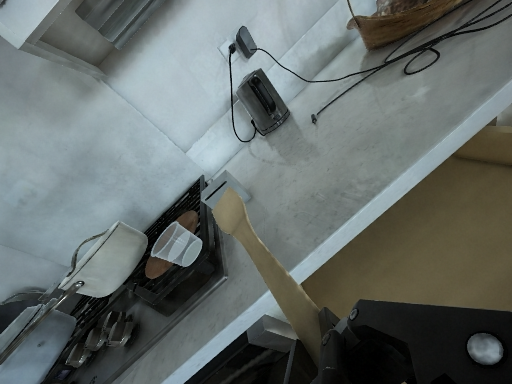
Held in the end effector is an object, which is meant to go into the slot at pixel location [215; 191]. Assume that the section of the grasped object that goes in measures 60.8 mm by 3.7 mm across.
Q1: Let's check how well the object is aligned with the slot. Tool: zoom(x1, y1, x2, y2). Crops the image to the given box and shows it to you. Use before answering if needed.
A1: zoom(130, 140, 330, 340)
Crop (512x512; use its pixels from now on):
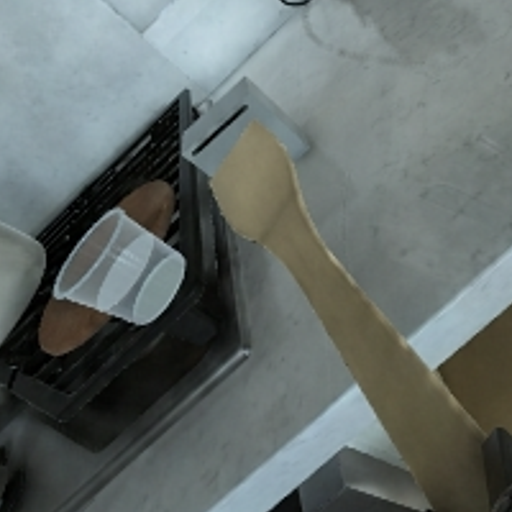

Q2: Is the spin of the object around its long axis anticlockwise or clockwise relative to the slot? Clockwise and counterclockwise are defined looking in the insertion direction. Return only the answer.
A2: anticlockwise

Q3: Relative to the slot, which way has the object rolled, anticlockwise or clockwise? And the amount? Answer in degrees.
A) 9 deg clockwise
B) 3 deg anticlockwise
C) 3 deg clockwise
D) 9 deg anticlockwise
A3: D

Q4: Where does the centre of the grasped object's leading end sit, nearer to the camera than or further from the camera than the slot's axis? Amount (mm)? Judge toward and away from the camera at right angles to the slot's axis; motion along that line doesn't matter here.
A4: Can't tell exactly from this view: somewhere between 29 mm nearer and 17 mm nearer. I'd look again from closer, or from another side.

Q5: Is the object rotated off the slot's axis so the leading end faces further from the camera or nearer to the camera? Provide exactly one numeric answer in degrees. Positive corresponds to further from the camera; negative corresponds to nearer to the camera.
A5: +5

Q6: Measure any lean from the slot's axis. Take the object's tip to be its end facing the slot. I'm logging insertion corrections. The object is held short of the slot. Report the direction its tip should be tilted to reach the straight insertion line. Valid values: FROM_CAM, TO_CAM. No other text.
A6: TO_CAM

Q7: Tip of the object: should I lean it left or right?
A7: Right.

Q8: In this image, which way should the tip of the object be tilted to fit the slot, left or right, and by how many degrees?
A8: Right, 13 degrees

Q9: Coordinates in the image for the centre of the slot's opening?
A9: (219, 130)

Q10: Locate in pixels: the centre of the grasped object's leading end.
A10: (232, 150)

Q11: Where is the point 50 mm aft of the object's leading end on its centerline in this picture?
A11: (253, 179)

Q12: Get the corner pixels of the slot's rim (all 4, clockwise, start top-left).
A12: (194, 150), (241, 107), (245, 110), (197, 153)

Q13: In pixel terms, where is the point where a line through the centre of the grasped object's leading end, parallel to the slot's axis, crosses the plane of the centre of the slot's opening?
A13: (227, 108)
